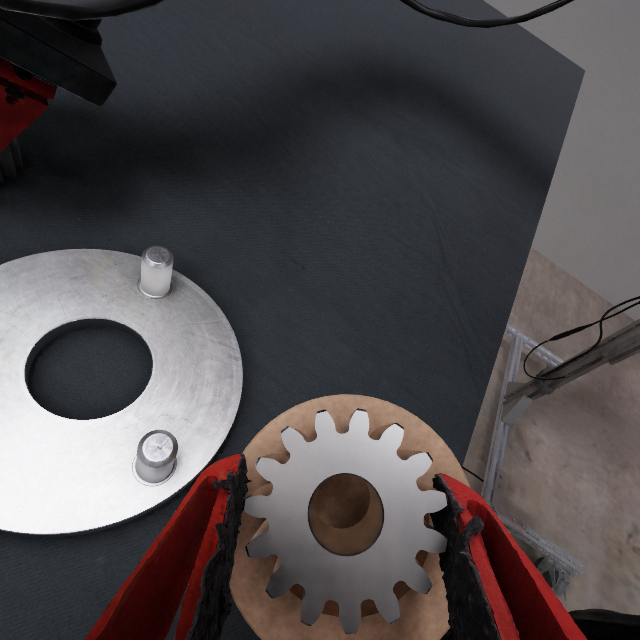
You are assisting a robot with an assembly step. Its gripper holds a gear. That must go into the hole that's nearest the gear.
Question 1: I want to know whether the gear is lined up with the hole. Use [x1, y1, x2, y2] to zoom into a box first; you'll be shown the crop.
[160, 280, 520, 640]
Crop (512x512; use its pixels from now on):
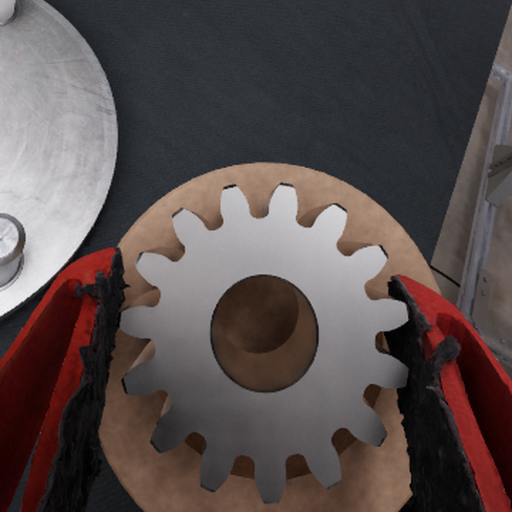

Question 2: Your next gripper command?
Move the gear 2.2 mm to the right and 8.3 mm toward the bottom of the picture. Then guide it straight in.
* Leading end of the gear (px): (257, 308)
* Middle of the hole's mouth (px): (268, 350)
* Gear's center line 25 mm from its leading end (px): (264, 331)
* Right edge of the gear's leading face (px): (373, 308)
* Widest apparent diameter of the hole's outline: 251 px
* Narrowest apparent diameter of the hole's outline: 229 px
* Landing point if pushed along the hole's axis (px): (256, 303)
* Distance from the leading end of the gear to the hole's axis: 8.6 mm
